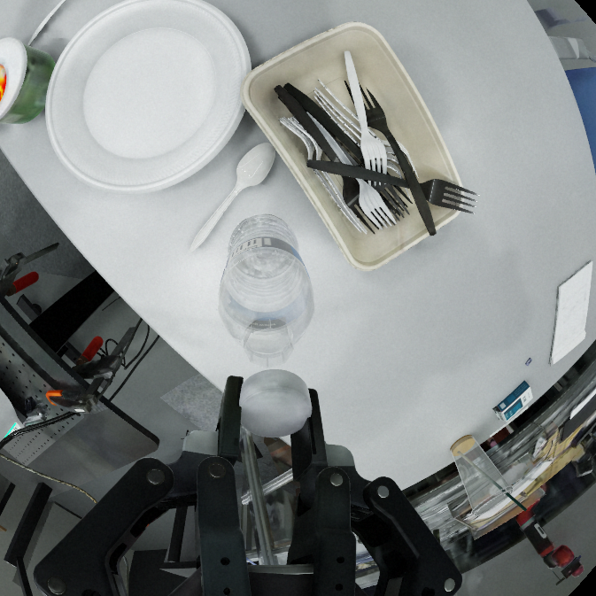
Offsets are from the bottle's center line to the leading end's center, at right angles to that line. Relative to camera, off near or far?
Far
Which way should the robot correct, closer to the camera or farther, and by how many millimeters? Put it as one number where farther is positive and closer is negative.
-6 mm
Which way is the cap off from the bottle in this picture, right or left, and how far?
Right, 1 mm
